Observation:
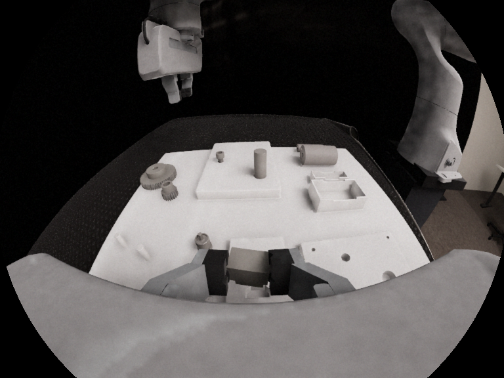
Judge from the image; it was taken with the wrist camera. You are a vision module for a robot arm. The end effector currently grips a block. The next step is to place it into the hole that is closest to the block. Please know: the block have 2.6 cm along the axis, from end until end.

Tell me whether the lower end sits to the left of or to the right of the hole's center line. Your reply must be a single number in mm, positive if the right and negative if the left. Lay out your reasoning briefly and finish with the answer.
Lower end at [250, 280], hole at [258, 291]
Gap along the axis ≈ 31.1 mm
Pushed straight in, it lands at [251, 295]
Its miss has a component of 6.6 px to the left
Scale that way ≈ 1.33 px/mm
Offset = 6.6 / 1.33 = 5.0 mm
Answer: -5.0
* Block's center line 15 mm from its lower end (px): [249, 269]
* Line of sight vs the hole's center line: 19 degrees
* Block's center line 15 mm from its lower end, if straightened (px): [249, 269]
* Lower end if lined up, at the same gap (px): [258, 275]
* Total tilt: 1 degree
